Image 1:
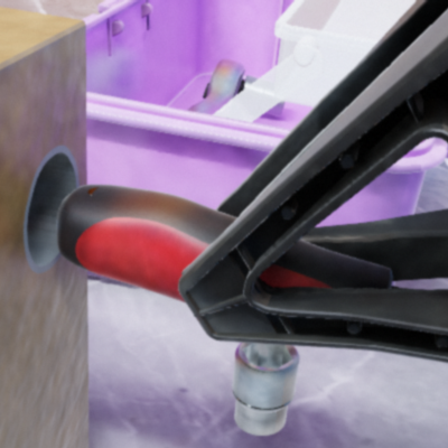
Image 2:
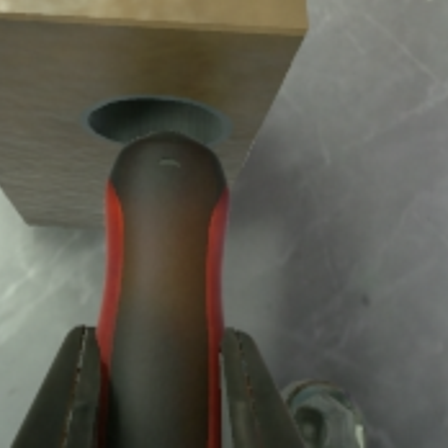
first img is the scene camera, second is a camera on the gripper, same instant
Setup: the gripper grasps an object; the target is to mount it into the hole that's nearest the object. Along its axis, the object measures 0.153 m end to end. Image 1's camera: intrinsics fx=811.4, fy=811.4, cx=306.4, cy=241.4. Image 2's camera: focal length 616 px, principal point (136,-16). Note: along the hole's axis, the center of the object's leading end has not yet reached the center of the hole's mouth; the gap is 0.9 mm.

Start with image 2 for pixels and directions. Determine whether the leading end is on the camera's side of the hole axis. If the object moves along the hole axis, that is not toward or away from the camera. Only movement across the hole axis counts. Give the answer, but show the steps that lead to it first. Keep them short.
Image 2: leading end at (169,136), hole at (156,125)
Image 1: leading end at (62,215), hole at (53,210)
Let g be the gap along the axis, d the offset away from image 2's camera, and s the offset to the right in image 2
s ≈ 2.3 mm
In image 2 it looks 1.6 mm out along the axis: 0.94 g + 0.34 d = 1.6
In image 1 it looks 0.8 mm across the axis (down is positive): 0.87 d - 0.5 s = 0.8
Solving: g = 0.9 mm, d = 2.2 mm
=> no
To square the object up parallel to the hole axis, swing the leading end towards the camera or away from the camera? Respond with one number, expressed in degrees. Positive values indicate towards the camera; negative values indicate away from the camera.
-6
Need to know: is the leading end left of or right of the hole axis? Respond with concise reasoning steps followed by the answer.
Leading end at (169,136), hole at (156,125)
Gap along the axis ≈ 0.9 mm
Pushed straight in, it lands at (169,131)
Its miss has a component of 13.9 px right
Scale that way ≈ 5.97 px/mm
Offset = 13.9 / 5.97 = 2.3 mm
=> right
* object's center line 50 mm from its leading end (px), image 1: (296,283)
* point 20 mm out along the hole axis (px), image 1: (149,227)
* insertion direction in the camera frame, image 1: [-0.98, -0.18, 0.09]
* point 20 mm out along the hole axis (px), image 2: (149,255)
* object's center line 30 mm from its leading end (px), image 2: (160,341)
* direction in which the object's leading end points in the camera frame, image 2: [0.07, -0.89, 0.44]
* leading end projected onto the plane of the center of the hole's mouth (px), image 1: (58,215)
